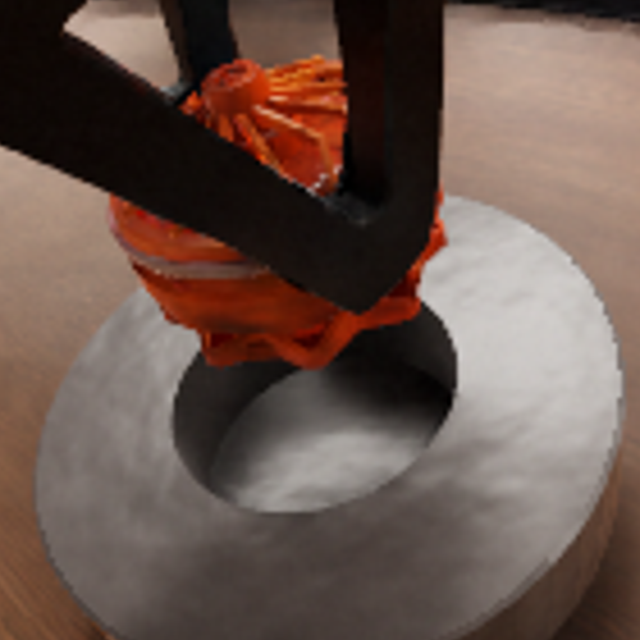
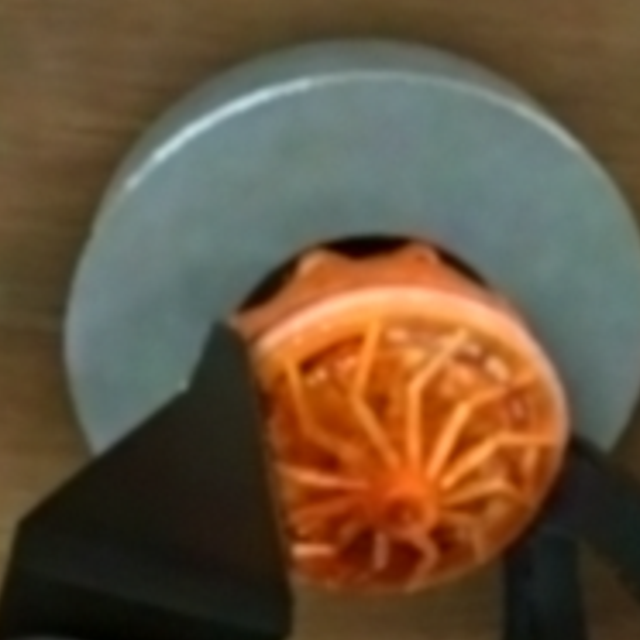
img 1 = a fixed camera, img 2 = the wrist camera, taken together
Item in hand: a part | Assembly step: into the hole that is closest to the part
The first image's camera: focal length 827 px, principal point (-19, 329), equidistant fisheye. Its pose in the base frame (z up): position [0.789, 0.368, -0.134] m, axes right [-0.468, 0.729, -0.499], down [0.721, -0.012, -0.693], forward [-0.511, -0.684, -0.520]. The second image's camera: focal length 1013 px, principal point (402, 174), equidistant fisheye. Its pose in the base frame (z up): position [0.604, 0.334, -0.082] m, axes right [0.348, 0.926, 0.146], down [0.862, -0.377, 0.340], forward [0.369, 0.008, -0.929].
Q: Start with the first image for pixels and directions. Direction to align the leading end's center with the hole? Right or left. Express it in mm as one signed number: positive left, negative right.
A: 5.8
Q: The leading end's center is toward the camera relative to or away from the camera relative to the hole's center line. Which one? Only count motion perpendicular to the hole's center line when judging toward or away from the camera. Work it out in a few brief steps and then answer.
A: The first image: leading end at (302, 265), hole at (310, 383)
The second image: leading end at (371, 379), hole at (369, 366)
Let g be the gap along the axis, d the offset away from the first image's camera, and s the offset to the right in the first image
s ≈ 5.8 mm
In the first image it looks 18.6 mm out along the axis: 0.7 g + 0.72 d - 0.02 s = 18.6
In the second image it looks 2.1 mm out along the axis: 0.52 g - 0.66 d - 0.53 s = 2.1
Solving: g = 19.2 mm, d = 7.3 mm
Answer: Away
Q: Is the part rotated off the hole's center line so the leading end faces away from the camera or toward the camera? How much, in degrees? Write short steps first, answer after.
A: If it were straight, the part would be seen about 52° from end-on
It's seen about 53° from end-on
Its tail end leans 53 - 52 = 1° away from the camera, so its leading end points toward the camera
Answer: Toward, 1 degree
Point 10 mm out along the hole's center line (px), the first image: (295, 344)
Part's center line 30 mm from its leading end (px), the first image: (245, 111)
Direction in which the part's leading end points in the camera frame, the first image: [0.48, 0.71, 0.52]
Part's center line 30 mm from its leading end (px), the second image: (398, 488)
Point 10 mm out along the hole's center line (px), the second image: (375, 396)
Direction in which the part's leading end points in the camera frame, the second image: [-0.15, -0.32, 0.94]
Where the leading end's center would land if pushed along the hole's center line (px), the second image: (358, 323)
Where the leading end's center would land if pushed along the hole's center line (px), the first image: (330, 344)
